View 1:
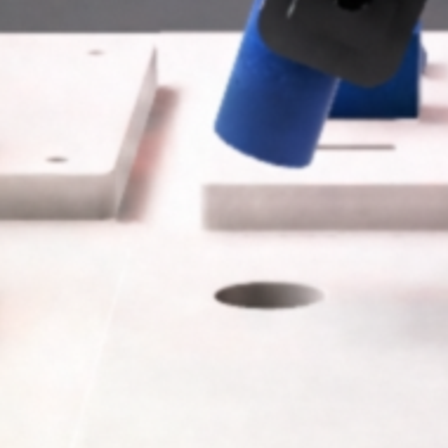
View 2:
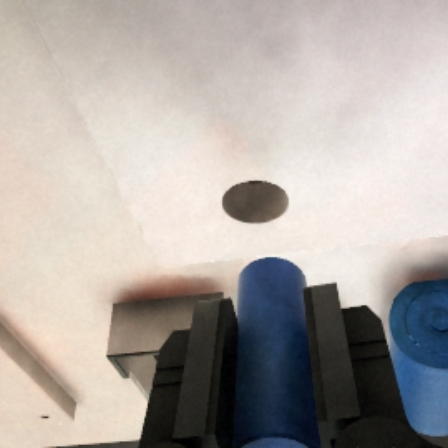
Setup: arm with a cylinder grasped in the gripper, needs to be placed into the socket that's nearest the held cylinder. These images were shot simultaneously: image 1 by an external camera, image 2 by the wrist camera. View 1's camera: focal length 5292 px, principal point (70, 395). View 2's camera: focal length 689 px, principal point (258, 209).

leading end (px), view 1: (260, 149)
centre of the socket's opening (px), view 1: (270, 294)
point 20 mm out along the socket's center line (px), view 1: (269, 166)
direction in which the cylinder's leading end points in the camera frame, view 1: [-0.30, 0.90, 0.31]
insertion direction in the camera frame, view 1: [0.02, 0.96, 0.27]
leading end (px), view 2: (272, 283)
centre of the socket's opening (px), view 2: (255, 203)
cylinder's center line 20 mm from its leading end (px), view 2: (273, 344)
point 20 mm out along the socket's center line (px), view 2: (256, 269)
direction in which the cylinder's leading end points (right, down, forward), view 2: [0.01, -0.54, 0.84]
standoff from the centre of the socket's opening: 23.4 mm
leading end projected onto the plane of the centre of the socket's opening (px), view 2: (269, 204)
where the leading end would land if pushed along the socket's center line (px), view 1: (262, 300)
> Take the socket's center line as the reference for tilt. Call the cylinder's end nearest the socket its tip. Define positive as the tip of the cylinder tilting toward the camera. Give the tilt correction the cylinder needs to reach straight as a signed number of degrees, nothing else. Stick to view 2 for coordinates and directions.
19
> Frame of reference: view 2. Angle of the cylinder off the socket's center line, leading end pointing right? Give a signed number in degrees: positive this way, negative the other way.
1
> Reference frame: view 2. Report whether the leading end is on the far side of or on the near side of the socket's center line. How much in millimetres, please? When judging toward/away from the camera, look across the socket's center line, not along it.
far side, 0.6 mm
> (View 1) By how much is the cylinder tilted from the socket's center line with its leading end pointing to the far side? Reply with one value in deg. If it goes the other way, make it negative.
3
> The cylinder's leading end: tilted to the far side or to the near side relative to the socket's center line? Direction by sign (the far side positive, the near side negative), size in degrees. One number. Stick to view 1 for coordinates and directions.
3
